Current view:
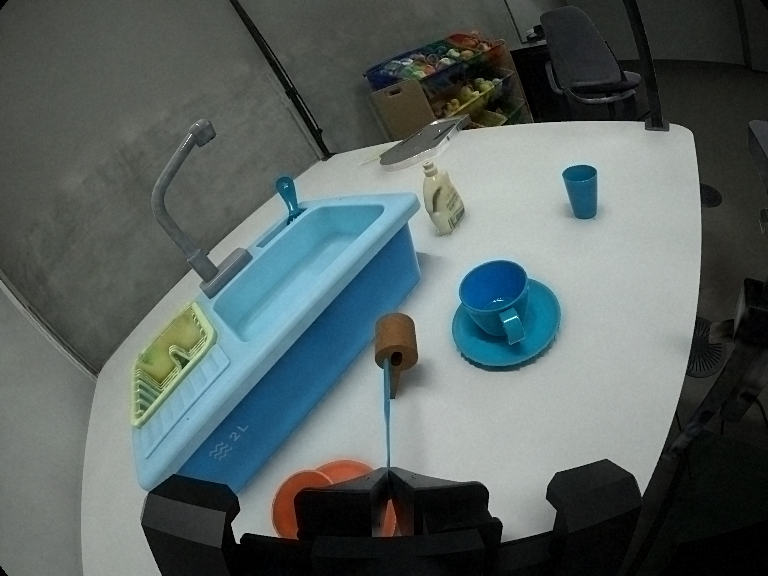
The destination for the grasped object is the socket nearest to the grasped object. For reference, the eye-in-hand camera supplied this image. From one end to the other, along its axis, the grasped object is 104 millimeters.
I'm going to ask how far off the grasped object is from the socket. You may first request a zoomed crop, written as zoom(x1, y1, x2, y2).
zoom(340, 320, 440, 420)
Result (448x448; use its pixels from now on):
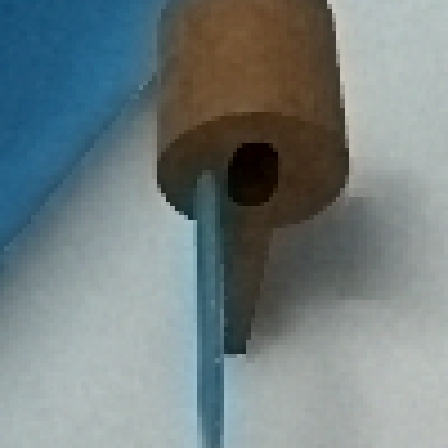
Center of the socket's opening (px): [253, 175]
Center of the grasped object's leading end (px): [206, 178]
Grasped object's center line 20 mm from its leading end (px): [208, 278]
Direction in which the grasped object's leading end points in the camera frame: [-0.01, -0.63, 0.78]
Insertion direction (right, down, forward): [-0.02, -0.63, 0.78]
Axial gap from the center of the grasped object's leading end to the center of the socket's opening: 1.6 mm
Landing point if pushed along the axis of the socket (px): [206, 170]
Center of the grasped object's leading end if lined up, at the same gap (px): [253, 182]
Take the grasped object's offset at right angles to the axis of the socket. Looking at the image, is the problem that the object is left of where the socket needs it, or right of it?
It's left of it.
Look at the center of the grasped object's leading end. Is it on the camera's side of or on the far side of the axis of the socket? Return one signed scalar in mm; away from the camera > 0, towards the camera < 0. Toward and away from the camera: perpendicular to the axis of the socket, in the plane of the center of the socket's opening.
-1.7
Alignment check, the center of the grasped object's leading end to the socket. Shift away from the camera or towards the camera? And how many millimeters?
1.7 mm away
